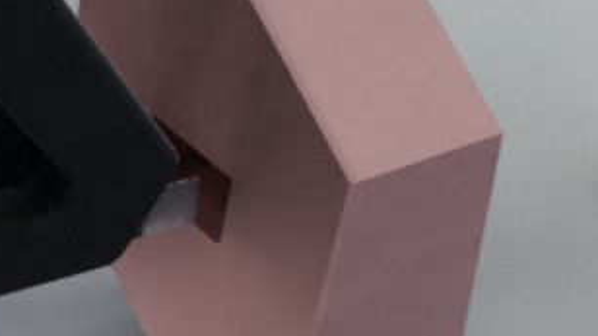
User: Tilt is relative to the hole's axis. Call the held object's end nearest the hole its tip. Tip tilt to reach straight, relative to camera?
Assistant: 2° away from the camera.
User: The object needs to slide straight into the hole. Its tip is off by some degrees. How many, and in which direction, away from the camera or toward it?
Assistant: 2 degrees, toward the camera.
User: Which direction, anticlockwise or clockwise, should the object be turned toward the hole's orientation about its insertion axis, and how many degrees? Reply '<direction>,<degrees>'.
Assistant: clockwise,7
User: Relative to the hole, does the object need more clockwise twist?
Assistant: Yes.
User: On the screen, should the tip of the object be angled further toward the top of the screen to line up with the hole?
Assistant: Yes
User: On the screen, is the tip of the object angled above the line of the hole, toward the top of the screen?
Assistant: No
